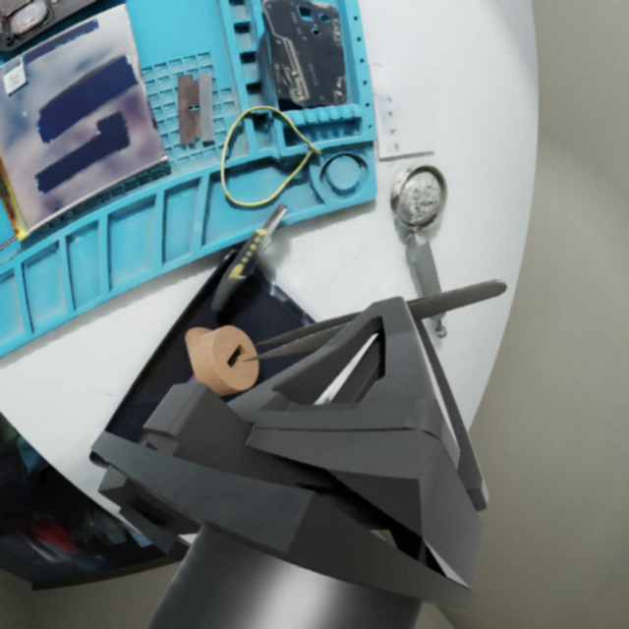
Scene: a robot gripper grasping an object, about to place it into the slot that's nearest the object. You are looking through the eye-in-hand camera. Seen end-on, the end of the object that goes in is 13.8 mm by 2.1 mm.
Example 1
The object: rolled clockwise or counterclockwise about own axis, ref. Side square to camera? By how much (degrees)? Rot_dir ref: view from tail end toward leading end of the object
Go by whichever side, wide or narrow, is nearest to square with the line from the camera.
Counterclockwise, 32°
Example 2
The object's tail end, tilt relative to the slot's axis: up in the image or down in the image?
Down
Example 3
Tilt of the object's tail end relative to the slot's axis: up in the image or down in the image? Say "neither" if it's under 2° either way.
Down
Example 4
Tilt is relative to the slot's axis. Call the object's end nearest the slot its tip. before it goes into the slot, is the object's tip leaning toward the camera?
no
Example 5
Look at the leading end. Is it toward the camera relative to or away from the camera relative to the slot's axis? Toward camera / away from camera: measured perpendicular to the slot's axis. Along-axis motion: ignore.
Toward
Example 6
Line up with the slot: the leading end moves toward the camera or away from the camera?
Away
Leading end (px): [247, 353]
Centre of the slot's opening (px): [237, 357]
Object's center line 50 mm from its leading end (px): [319, 335]
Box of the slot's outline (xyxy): [226, 343, 246, 372]
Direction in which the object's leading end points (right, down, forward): [-0.80, 0.24, 0.56]
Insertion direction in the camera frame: [-0.84, 0.33, 0.43]
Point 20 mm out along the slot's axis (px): [262, 348]
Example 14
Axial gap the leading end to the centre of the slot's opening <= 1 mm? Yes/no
No
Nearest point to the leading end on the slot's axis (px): [251, 352]
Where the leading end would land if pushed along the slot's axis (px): [233, 358]
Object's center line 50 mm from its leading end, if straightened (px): [323, 326]
